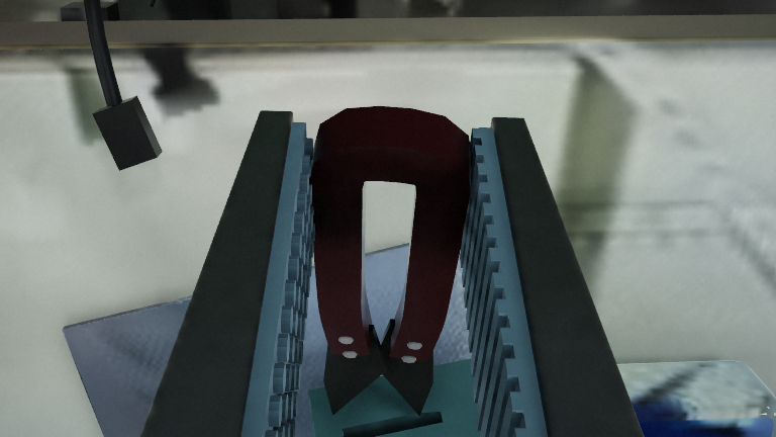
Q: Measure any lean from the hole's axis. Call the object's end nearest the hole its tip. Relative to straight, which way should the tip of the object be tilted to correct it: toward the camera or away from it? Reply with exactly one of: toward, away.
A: toward

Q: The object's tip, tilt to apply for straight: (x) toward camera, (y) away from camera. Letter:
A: x

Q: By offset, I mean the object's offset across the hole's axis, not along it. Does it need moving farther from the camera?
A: No.

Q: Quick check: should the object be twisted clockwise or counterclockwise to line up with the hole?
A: counterclockwise

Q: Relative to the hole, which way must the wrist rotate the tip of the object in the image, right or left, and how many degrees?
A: Right, 3.8 degrees

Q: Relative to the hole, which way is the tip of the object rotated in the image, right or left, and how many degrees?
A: Left, 3.8 degrees

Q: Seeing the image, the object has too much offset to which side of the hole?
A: The left

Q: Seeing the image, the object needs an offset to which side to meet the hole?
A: The right

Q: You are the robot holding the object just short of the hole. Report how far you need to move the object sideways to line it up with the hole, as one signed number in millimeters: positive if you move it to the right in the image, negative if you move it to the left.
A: +3.7 mm
